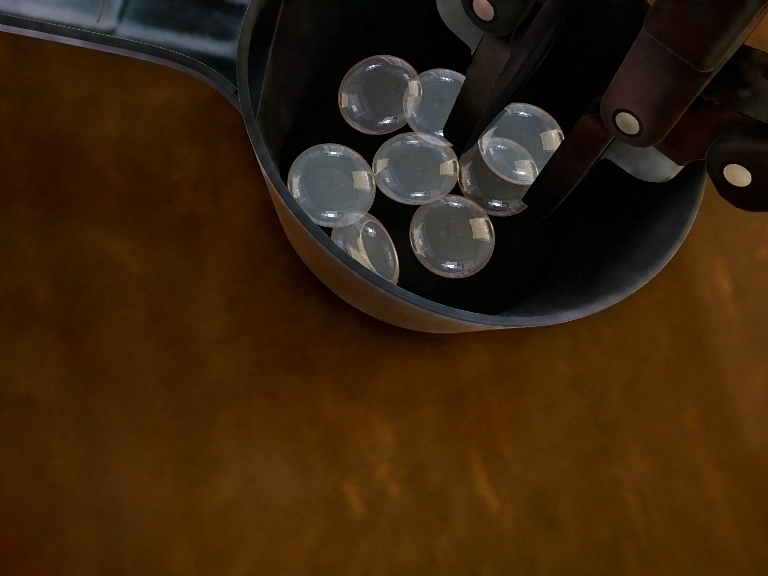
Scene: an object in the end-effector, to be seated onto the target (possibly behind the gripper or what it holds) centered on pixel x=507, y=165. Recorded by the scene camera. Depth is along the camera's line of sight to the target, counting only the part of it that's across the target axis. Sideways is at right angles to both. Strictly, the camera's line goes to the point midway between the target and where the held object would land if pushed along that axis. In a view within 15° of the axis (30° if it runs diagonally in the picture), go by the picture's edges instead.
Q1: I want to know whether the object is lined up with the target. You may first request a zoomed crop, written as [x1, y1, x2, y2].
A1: [450, 80, 570, 200]
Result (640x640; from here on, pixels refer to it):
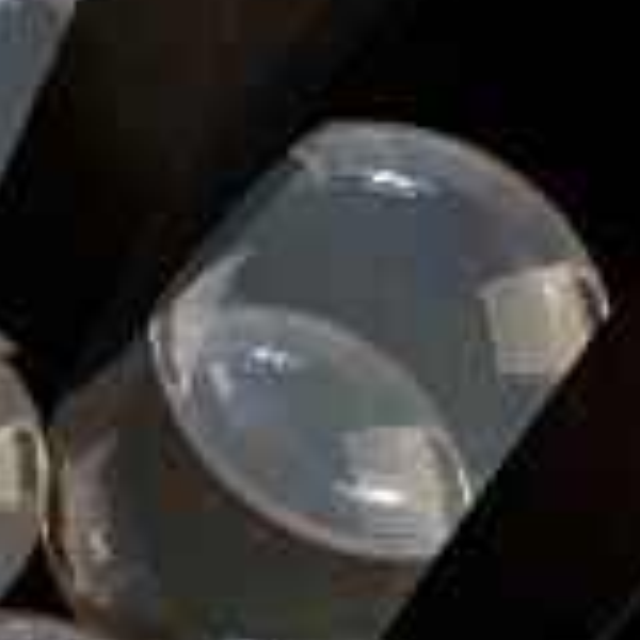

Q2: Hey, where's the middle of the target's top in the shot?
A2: (304, 454)

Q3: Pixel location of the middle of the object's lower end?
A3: (355, 385)

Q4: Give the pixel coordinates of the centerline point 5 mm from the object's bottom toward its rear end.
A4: (398, 318)

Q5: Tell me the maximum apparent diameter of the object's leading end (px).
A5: 445

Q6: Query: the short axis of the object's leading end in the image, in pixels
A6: 355

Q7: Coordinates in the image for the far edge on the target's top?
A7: (376, 363)

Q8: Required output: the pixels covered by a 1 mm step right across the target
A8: 24.1

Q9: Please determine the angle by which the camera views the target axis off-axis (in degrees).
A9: 33.9

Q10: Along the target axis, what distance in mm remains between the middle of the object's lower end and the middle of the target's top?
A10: 5.4 mm

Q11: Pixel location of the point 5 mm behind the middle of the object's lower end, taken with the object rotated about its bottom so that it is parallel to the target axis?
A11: (401, 327)

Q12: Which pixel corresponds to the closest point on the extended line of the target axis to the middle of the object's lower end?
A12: (351, 394)

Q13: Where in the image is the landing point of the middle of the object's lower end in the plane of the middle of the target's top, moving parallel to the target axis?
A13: (308, 445)

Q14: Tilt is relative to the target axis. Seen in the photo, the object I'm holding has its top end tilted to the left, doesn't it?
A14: Yes

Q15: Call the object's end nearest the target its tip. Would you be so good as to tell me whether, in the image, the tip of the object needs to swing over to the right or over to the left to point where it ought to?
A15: It needs to swing 3.5° over to the left.

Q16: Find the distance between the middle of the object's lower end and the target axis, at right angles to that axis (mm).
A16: 0.5
